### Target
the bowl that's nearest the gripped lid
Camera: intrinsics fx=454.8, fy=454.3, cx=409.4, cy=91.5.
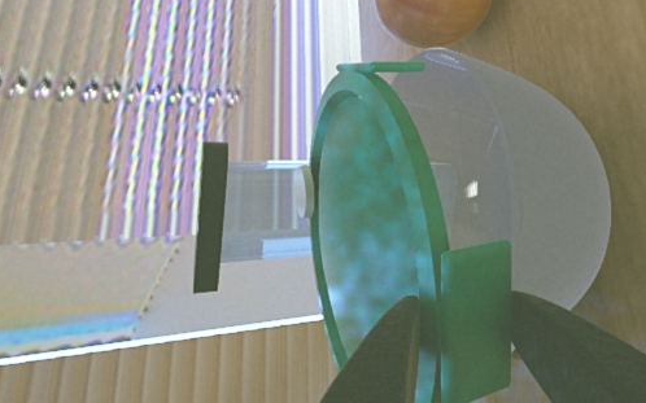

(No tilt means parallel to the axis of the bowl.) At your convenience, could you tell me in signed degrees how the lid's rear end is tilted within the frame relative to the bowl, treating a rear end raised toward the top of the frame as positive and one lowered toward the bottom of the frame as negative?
-6°
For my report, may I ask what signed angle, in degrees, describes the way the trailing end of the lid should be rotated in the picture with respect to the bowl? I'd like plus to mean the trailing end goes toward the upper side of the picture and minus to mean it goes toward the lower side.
+6°
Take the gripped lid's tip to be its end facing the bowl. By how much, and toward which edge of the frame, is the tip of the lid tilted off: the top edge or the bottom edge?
6° toward the top edge
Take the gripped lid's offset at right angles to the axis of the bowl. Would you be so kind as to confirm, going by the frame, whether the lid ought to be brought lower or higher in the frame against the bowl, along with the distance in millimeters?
Higher, 13.9 mm
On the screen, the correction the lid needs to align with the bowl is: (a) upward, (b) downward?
(a) upward
